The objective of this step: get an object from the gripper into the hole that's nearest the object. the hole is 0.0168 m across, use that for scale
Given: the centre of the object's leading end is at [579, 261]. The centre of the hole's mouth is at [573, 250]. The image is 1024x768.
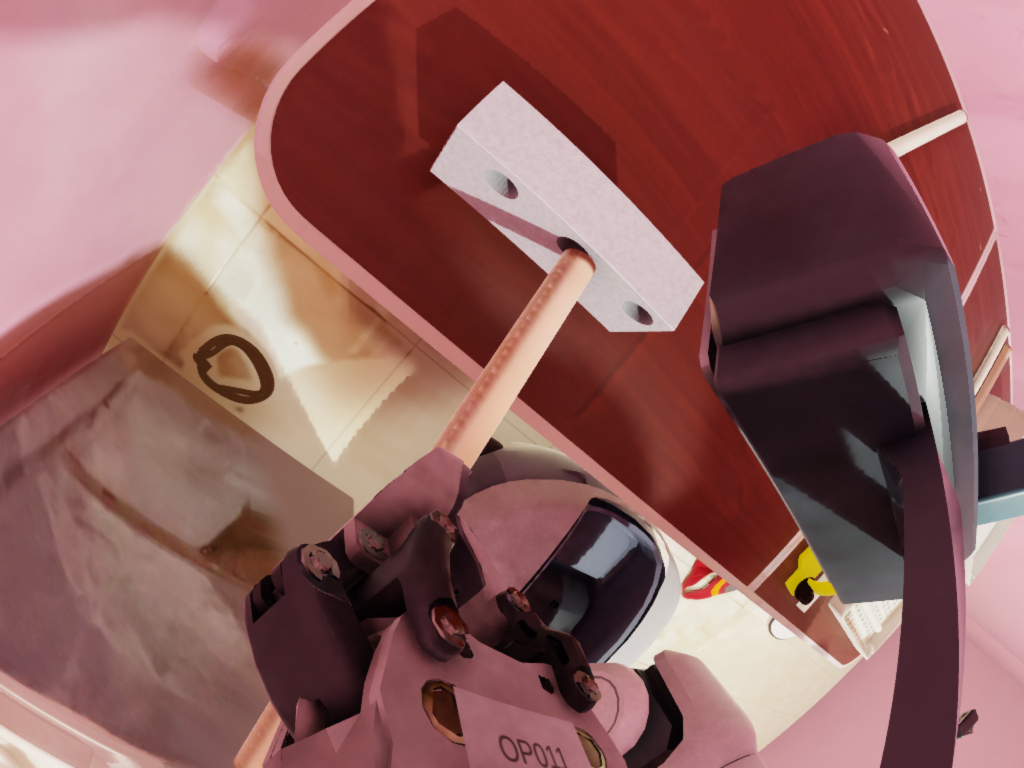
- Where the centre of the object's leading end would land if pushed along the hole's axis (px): [582, 257]
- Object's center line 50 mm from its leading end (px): [518, 355]
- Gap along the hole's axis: 3 mm
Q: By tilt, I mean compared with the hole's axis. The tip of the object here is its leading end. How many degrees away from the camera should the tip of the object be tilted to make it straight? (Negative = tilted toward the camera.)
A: -10.1°
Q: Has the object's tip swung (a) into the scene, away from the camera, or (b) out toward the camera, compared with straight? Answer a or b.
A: a
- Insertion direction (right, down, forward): [0.58, -0.80, 0.14]
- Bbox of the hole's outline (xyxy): [556, 236, 590, 264]
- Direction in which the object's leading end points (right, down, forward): [0.51, -0.80, 0.31]
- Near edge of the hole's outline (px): [578, 243]
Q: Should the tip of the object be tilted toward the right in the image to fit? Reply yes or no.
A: yes
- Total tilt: 10.5°
